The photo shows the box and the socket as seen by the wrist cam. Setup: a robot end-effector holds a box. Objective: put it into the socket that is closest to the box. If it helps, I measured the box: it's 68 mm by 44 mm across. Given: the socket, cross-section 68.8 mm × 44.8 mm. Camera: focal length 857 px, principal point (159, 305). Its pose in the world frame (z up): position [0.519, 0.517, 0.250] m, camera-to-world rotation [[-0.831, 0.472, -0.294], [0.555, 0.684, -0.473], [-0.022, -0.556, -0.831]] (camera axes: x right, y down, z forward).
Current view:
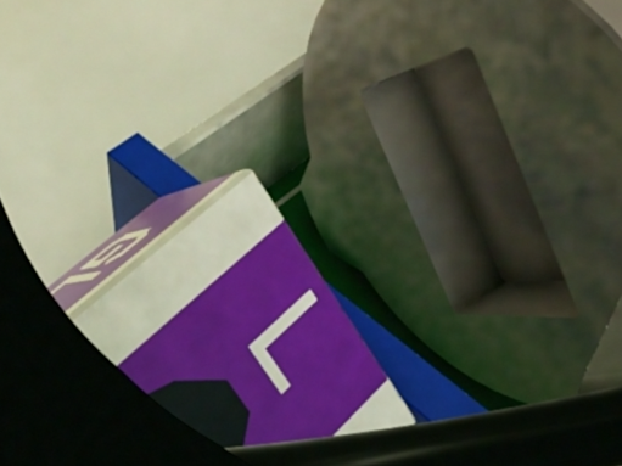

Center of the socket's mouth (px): (461, 196)
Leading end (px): (282, 302)
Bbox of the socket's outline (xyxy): [357, 45, 580, 318]
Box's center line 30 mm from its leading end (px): (192, 385)
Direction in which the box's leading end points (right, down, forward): [0.71, -0.61, 0.34]
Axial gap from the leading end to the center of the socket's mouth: 57.5 mm
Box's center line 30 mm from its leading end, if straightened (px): (176, 365)
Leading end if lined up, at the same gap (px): (282, 303)
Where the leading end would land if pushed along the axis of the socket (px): (462, 194)
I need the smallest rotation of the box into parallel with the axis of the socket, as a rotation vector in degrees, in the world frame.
[0, -2, -11]
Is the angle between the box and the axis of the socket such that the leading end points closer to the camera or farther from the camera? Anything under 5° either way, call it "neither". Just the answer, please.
neither
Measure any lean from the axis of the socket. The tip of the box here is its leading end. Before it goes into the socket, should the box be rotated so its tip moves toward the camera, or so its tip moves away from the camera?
It should be rotated so its tip moves toward the camera.
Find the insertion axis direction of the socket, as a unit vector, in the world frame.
[-1.00, 0.00, 0.00]
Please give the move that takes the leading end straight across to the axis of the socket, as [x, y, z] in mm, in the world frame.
[0.0, -0.2, -0.7]
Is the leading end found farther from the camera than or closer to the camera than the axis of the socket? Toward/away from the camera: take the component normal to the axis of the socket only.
Closer
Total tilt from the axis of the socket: 10.9°
